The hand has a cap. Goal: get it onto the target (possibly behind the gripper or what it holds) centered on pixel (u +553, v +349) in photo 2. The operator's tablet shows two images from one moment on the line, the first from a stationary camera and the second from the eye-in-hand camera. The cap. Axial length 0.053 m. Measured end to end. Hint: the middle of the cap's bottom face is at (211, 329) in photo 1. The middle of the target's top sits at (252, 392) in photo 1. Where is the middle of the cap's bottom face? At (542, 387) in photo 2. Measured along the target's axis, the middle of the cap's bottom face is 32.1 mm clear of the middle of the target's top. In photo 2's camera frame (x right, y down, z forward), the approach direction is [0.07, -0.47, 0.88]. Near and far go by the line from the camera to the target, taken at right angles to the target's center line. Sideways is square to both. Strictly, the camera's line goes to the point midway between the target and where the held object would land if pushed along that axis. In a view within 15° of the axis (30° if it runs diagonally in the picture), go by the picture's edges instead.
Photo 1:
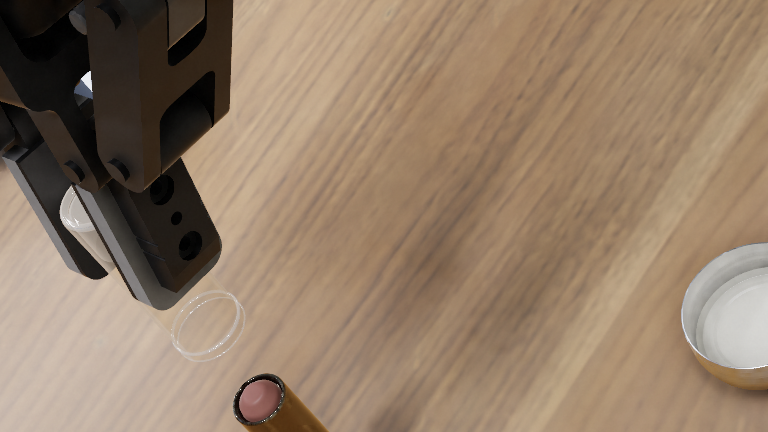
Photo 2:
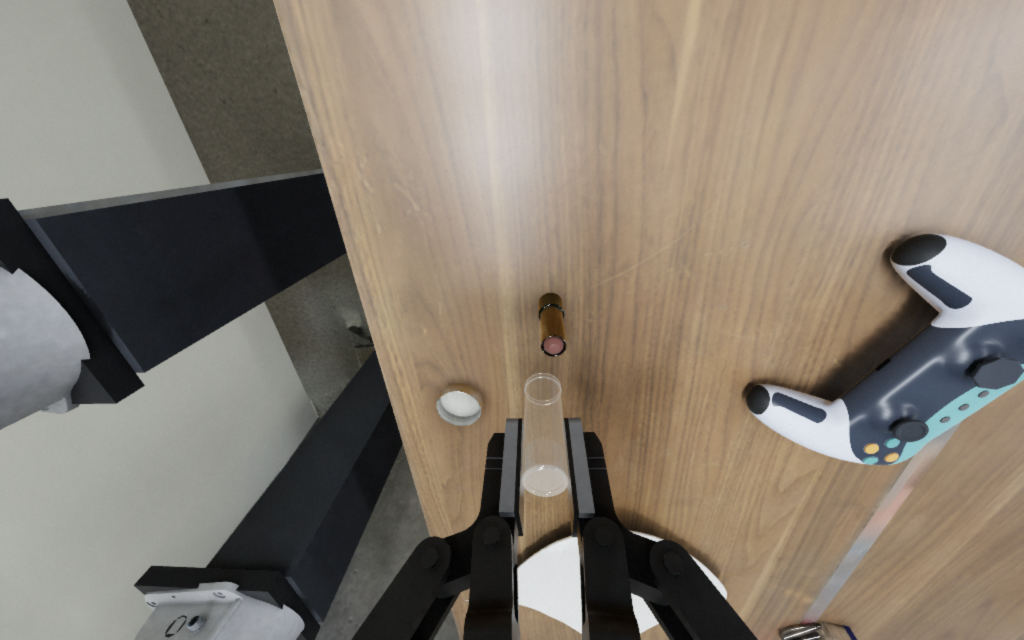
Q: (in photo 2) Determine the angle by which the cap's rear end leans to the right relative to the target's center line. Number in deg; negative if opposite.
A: 0
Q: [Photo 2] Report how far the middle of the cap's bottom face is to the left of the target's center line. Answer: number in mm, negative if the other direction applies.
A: 7
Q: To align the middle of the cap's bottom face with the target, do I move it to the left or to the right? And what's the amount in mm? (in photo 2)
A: Right, 7 mm
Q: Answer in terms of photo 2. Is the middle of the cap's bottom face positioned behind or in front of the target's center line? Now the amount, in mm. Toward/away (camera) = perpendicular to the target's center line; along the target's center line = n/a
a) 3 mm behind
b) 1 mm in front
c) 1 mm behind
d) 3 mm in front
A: c
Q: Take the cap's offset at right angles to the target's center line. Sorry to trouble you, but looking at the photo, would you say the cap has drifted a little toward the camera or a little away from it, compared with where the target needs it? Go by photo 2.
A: away
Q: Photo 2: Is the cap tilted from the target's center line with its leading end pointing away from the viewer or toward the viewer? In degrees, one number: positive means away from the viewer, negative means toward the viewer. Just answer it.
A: -1
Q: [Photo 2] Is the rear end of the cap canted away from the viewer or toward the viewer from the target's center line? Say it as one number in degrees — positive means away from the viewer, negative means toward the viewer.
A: 1
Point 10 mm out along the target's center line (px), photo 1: (233, 372)
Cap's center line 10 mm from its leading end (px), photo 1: (190, 306)
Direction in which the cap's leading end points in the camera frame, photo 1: [0.41, 0.58, 0.70]
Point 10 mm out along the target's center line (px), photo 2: (554, 359)
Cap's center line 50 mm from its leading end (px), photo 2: (544, 476)
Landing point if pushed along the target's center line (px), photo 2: (542, 351)
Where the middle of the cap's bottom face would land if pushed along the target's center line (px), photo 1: (274, 396)
